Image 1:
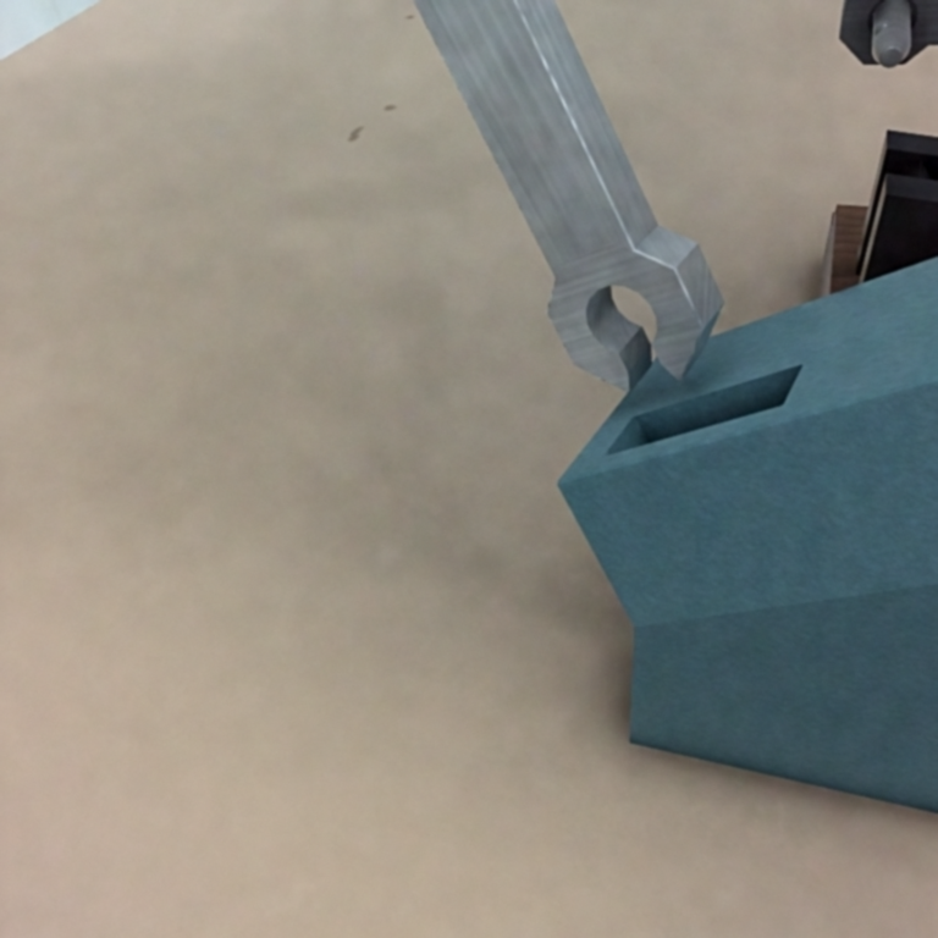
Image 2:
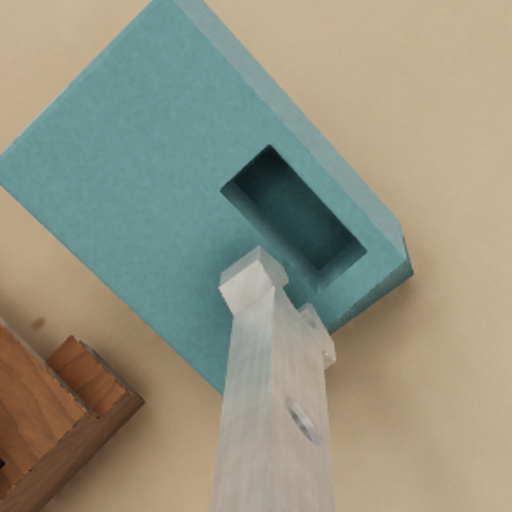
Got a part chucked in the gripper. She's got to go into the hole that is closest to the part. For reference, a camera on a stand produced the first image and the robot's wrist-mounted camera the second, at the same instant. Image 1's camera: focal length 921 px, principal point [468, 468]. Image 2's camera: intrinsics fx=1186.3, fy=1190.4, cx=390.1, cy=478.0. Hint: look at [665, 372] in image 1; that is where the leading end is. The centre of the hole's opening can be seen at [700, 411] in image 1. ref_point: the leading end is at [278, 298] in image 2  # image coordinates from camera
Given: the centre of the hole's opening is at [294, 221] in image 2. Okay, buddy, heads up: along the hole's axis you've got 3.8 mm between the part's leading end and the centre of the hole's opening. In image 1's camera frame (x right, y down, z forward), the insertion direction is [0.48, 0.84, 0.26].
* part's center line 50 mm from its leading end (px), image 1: [531, 99]
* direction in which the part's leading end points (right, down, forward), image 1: [0.48, 0.82, 0.32]
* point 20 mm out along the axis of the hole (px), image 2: [293, 251]
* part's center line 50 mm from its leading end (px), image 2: [277, 381]
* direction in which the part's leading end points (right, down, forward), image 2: [-0.08, -0.43, 0.90]
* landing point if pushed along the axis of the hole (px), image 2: [279, 292]
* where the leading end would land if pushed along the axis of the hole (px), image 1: [674, 392]

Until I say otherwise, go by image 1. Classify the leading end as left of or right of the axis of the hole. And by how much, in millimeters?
left, 2 mm

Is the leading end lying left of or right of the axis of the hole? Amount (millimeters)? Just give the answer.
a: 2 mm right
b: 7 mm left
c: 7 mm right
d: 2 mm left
d

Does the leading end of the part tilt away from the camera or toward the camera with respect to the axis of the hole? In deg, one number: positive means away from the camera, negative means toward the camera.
3.9

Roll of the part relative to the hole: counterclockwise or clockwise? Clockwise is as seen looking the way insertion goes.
clockwise

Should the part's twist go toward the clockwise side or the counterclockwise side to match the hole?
counterclockwise

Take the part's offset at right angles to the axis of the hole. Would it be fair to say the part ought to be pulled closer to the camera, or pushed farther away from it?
pulled

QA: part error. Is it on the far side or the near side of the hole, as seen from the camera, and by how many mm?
Far side, 16 mm

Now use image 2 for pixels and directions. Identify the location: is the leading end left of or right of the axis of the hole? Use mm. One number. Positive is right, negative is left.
-2

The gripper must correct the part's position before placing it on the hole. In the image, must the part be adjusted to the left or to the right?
To the right
